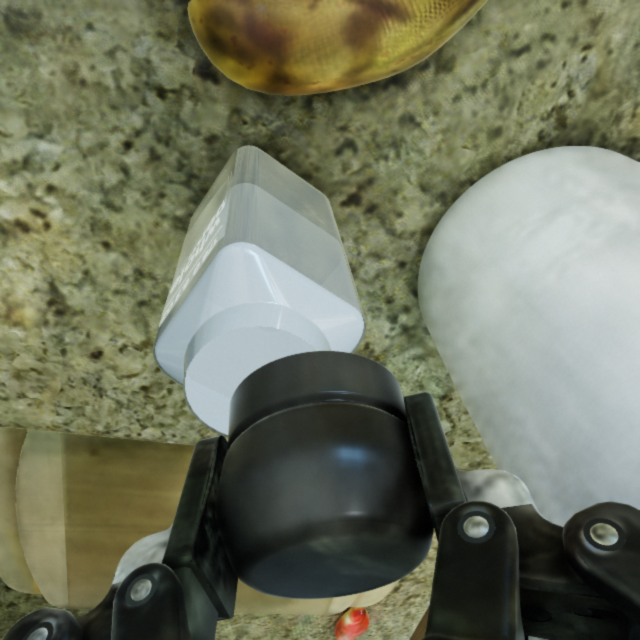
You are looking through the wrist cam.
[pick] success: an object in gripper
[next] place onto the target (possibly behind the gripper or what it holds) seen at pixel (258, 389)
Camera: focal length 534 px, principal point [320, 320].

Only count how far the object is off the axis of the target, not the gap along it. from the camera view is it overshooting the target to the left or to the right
to the right

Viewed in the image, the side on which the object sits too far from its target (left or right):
Right

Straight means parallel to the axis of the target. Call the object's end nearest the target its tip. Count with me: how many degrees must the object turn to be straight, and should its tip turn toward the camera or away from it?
14 degrees, away from the camera.

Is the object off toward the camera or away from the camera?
away from the camera

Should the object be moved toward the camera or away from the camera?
toward the camera
